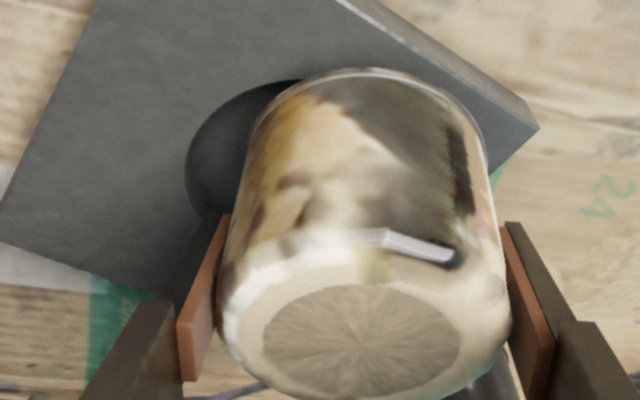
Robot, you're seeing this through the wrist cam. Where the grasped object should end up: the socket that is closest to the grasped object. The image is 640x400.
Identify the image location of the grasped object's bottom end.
[363, 166]
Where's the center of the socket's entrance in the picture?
[302, 181]
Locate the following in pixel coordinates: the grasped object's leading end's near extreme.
[356, 63]
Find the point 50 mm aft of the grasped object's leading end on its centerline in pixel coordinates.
[360, 308]
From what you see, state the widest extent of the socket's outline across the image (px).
234 px
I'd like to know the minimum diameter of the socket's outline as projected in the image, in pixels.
180 px
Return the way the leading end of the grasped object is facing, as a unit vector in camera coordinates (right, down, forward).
[0.06, -0.69, 0.73]
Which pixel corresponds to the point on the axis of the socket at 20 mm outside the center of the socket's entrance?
[305, 225]
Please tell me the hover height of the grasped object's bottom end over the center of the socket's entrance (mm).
11.3 mm
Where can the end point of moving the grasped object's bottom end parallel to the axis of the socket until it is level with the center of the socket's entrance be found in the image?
[359, 142]
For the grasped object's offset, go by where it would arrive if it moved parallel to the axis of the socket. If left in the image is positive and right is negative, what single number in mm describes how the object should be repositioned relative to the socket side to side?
+18.7 mm
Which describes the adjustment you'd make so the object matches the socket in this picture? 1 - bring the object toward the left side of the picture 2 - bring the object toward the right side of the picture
1
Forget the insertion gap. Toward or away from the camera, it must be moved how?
Away from the camera
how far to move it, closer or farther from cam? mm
farther, 12.1 mm
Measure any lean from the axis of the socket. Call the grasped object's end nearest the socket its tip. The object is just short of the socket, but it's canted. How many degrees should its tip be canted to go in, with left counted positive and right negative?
+7°
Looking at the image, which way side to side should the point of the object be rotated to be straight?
Left
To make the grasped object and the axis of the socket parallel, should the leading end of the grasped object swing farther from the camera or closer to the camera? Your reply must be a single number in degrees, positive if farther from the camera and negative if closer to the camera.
1
